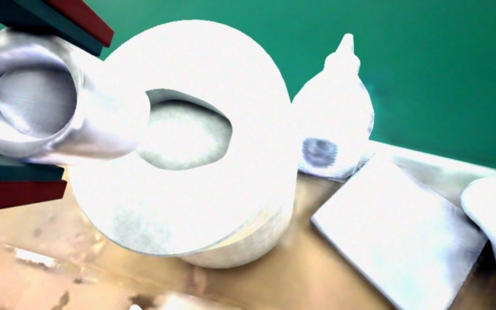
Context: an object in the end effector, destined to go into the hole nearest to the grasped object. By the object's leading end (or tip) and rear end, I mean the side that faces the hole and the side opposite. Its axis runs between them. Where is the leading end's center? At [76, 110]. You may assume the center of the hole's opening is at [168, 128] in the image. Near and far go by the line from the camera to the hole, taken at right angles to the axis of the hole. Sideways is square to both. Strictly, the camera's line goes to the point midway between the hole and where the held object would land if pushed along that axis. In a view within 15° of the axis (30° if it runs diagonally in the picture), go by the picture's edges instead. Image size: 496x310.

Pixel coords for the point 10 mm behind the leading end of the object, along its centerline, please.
[38, 99]

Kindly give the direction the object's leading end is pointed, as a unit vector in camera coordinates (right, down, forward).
[0.37, 0.14, 0.92]

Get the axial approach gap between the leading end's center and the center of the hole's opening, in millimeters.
34

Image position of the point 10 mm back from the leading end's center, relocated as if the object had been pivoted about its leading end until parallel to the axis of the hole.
[43, 95]

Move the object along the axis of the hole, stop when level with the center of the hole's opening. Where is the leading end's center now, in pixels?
[149, 143]

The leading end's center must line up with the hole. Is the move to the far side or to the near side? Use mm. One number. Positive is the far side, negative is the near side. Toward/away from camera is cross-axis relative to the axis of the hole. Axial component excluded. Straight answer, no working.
-4

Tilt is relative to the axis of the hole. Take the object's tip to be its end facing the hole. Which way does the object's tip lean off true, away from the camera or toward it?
Toward

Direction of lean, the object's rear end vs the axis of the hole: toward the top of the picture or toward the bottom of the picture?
down

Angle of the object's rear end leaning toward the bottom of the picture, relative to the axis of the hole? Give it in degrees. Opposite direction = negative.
7
